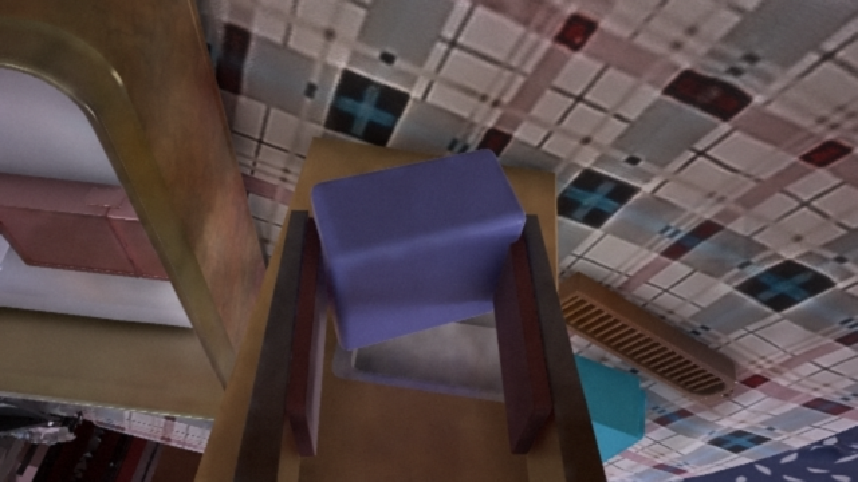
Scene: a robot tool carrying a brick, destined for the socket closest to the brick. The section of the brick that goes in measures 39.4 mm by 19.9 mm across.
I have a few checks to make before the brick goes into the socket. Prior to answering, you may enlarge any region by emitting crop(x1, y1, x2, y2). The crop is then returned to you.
crop(210, 32, 660, 482)
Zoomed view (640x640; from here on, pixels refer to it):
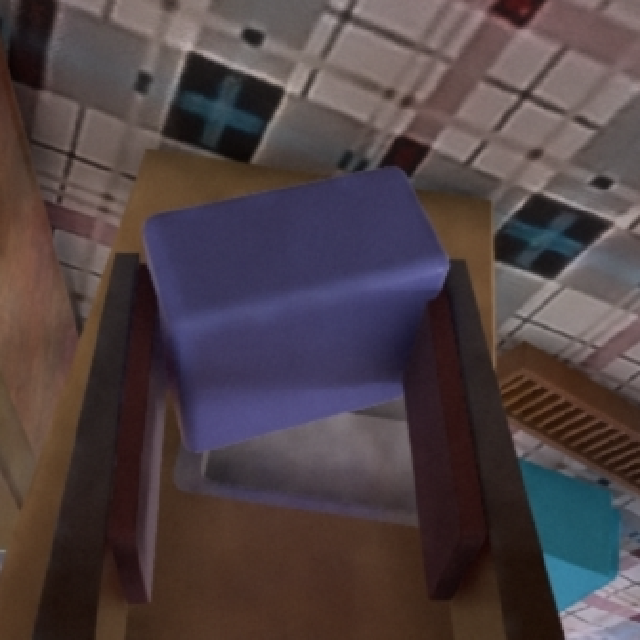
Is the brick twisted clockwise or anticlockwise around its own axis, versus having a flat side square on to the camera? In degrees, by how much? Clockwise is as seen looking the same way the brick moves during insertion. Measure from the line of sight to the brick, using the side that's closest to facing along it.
anticlockwise, 23 deg
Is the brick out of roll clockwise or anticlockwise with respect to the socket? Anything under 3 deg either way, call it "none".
anticlockwise
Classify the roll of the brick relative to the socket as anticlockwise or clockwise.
anticlockwise
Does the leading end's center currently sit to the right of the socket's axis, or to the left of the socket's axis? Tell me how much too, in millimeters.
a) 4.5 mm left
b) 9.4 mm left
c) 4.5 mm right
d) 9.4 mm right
b
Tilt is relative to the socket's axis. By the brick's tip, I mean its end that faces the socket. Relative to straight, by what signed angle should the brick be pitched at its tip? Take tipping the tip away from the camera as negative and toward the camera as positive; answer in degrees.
+3°
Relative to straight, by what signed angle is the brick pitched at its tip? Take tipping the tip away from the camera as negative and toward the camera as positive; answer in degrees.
-3°
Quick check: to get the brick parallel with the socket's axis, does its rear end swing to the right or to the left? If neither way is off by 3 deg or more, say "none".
none
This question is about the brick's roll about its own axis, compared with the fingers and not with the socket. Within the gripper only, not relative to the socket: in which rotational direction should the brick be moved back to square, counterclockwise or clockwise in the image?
Clockwise
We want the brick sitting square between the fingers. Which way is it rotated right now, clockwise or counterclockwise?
Right now it's rotated counterclockwise, by 17°.
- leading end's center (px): (284, 379)
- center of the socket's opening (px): (326, 437)
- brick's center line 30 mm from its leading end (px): (294, 279)
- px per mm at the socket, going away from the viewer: 4.7
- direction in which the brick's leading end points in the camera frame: [-0.07, 0.56, 0.82]
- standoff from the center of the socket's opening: 18.1 mm
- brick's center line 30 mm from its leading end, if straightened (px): (297, 270)
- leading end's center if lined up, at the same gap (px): (337, 387)
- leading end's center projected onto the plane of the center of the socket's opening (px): (278, 430)
